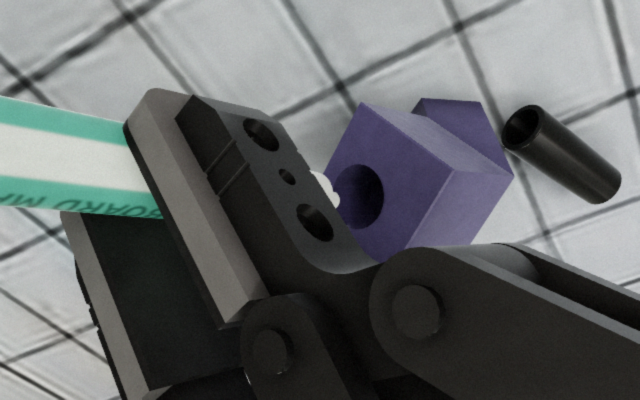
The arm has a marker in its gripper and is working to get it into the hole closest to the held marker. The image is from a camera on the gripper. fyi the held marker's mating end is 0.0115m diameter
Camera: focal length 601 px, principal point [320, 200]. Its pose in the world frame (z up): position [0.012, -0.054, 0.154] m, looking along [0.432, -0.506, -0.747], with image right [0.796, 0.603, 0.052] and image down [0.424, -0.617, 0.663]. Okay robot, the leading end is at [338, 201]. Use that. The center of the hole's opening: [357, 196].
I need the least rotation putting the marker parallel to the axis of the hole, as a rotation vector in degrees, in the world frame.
[2, 3, 3]

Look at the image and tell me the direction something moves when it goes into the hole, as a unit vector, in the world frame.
[0.85, 0.00, -0.52]

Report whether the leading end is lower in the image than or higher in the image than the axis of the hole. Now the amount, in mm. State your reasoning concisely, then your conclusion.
Leading end at [338, 201], hole at [357, 196]
Gap along the axis ≈ 11.8 mm
Pushed straight in, it lands at [368, 202]
Its miss has a component of 5.0 px toward the bottom of the picture
Scale that way ≈ 4.08 px/mm
Offset = 5.0 / 4.08 = 1.2 mm
Final answer: lower, 1.2 mm

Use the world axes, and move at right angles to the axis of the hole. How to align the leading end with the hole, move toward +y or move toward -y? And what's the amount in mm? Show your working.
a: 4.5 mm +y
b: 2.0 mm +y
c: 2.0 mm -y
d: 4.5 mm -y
Move toward the bottom of the picture ≈ -1.2 mm, along [0.40, -0.63, 0.66]
Move away from the viewer ≈ 3.6 mm, along [-0.33, -0.77, -0.54]
y: -1.2 × -0.63 + 3.6 × -0.77 = -2.0 mm
Final answer: c

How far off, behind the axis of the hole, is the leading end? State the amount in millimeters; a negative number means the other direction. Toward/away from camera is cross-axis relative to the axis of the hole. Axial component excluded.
-3.6

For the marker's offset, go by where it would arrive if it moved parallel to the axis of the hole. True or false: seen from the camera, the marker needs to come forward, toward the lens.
False

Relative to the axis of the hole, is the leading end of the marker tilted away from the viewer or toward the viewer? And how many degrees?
away, 1°

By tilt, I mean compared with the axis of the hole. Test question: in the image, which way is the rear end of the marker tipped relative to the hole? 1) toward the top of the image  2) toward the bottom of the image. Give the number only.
1

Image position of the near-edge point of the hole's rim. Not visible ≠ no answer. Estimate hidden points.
[384, 197]

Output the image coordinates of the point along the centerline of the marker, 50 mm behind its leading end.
[153, 174]

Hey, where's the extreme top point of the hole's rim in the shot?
[357, 164]

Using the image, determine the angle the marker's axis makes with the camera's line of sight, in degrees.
38°

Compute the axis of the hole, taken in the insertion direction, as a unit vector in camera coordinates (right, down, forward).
[0.65, 0.02, 0.76]

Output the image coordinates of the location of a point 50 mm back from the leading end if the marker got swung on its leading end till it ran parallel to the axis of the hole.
[148, 197]
